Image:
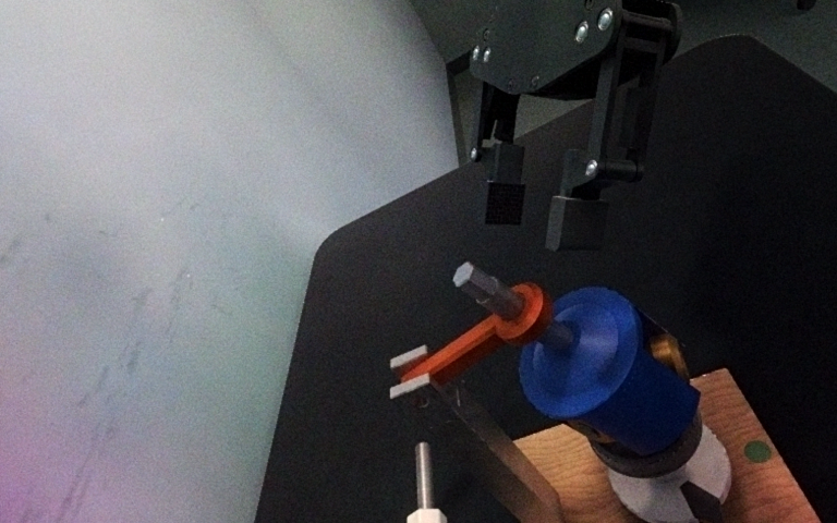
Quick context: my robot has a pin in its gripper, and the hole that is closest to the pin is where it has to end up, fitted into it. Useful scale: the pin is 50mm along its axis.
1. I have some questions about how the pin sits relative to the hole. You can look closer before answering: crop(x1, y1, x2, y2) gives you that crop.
crop(310, 323, 510, 523)
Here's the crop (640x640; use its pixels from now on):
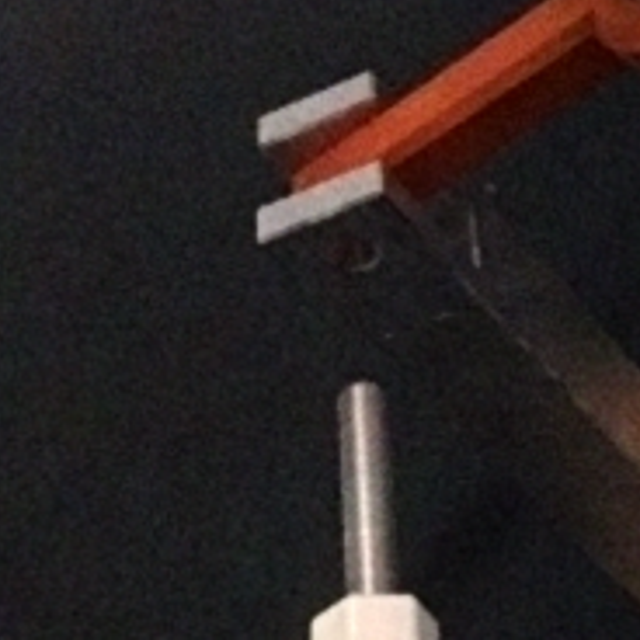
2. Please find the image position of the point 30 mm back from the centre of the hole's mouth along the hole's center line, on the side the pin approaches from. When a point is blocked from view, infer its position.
(362, 455)
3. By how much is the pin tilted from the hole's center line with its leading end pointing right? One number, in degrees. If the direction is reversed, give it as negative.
-1
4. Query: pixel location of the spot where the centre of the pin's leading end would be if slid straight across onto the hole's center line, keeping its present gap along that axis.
(361, 423)
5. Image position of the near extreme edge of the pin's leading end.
(361, 377)
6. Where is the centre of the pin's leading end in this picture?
(362, 391)
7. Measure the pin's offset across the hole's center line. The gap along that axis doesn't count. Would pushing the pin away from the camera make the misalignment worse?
No
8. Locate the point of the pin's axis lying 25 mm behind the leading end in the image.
(373, 590)
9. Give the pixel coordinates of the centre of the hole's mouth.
(354, 254)
